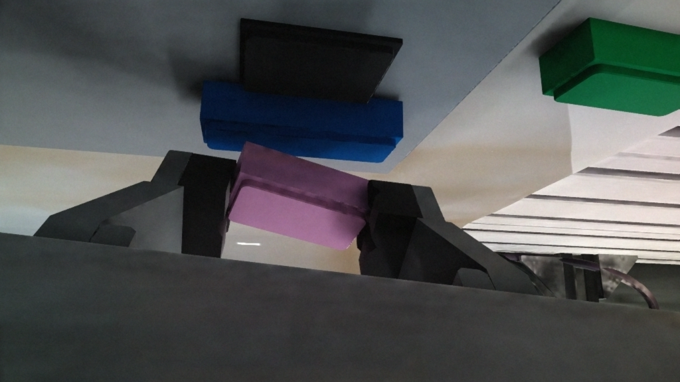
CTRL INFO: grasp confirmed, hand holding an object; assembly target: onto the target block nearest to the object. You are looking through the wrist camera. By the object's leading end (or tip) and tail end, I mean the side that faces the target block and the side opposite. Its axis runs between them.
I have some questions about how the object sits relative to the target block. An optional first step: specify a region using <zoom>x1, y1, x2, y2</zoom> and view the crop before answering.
<zoom>120, 10, 460, 350</zoom>
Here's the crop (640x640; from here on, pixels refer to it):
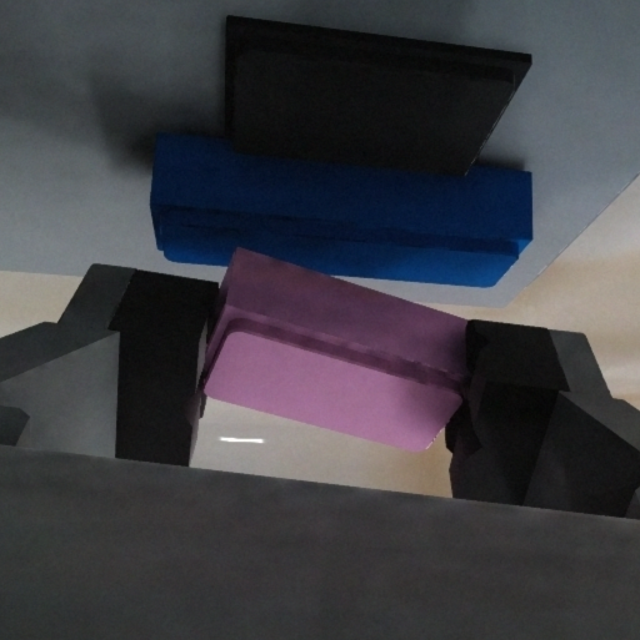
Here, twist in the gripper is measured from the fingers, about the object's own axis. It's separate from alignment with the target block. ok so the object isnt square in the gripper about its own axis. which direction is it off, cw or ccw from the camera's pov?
cw
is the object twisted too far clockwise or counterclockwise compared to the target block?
clockwise
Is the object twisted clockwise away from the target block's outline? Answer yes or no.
Yes
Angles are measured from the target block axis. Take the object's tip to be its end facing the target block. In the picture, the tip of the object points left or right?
right
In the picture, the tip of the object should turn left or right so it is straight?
left
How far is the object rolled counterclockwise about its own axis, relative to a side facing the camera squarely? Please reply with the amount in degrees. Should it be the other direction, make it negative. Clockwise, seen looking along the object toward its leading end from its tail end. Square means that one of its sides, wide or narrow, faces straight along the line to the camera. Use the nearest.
-17
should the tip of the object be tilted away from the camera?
no
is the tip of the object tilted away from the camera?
yes
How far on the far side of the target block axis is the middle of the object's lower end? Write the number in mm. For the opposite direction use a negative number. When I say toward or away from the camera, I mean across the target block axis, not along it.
-0.3
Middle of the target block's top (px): (340, 259)
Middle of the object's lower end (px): (340, 325)
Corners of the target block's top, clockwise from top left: (157, 223), (524, 255), (494, 289), (163, 263)
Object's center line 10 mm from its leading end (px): (334, 386)
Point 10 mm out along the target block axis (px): (337, 332)
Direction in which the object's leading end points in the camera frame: [0.01, -0.75, 0.67]
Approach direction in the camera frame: [0.01, -0.96, 0.27]
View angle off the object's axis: 48°
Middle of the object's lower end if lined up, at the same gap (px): (338, 326)
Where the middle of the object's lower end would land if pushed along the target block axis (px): (342, 258)
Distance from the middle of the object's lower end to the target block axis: 0.4 mm
